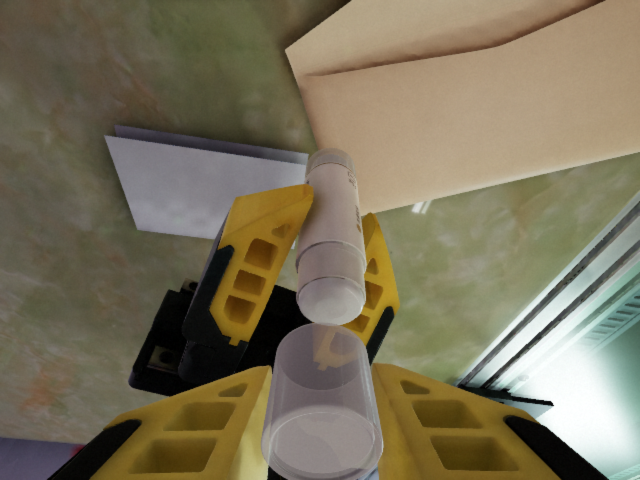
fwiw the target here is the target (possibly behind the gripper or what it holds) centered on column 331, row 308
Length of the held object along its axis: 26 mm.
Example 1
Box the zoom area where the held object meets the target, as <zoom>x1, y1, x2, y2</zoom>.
<zoom>170, 150, 500, 480</zoom>
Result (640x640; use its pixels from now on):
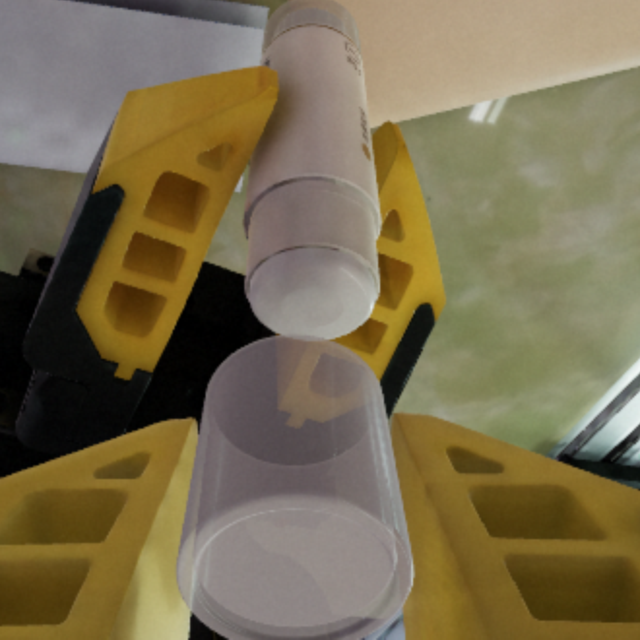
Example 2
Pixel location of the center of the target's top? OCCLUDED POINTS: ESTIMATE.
(313, 308)
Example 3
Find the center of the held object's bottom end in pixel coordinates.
(294, 404)
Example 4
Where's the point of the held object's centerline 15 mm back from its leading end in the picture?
(294, 493)
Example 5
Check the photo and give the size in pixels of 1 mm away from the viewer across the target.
4.0
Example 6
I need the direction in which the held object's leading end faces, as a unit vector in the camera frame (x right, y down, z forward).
[0.00, -0.42, 0.91]
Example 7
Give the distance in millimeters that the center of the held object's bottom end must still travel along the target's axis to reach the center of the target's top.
16.9 mm
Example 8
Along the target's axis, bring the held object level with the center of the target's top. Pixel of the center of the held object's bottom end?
(294, 310)
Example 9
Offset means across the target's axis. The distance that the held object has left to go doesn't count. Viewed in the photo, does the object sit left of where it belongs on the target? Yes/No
Yes
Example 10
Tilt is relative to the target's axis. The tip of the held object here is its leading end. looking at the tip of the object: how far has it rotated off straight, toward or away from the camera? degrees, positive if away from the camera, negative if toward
+15°
